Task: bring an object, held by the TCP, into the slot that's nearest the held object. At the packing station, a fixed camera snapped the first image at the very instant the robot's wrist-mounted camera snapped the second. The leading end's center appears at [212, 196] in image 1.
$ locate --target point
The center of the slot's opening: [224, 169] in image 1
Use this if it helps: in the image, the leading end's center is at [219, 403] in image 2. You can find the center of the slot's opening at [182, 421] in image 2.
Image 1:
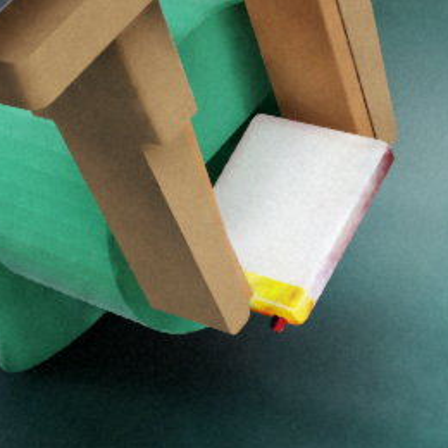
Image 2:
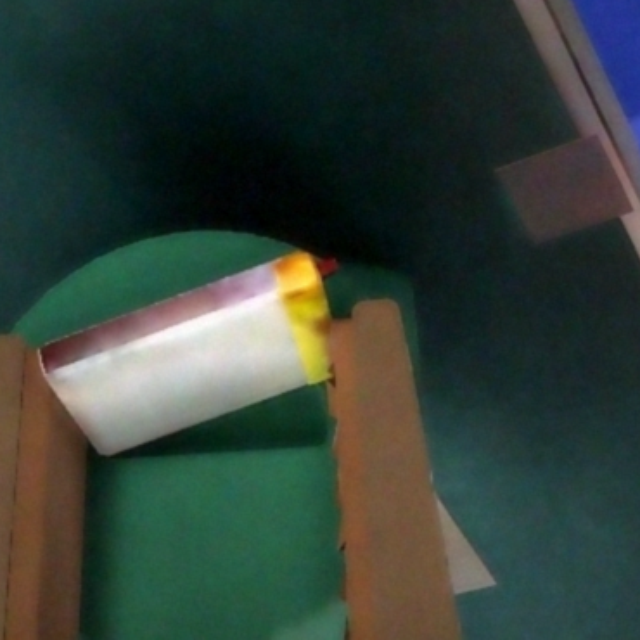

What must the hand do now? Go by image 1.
Turn the object 16° clockwise, as seen from its back end. Move the object 4.1 mm toward the top of the picture and 1.3 mm away from the viewer. Then push it straight in.

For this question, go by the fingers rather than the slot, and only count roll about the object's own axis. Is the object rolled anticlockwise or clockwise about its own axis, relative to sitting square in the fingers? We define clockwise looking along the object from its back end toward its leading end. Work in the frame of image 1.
anticlockwise
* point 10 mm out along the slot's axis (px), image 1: [283, 188]
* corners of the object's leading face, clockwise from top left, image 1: [253, 109], [263, 124], [171, 286], [159, 272]
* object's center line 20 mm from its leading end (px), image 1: [336, 235]
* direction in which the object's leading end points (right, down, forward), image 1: [-0.70, -0.26, 0.67]
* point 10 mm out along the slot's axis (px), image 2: [162, 378]
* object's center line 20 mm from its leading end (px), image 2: [176, 309]
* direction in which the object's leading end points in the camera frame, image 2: [0.26, 0.59, 0.76]
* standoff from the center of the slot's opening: 0.5 mm
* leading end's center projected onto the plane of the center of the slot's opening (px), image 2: [219, 405]
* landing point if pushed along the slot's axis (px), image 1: [209, 195]
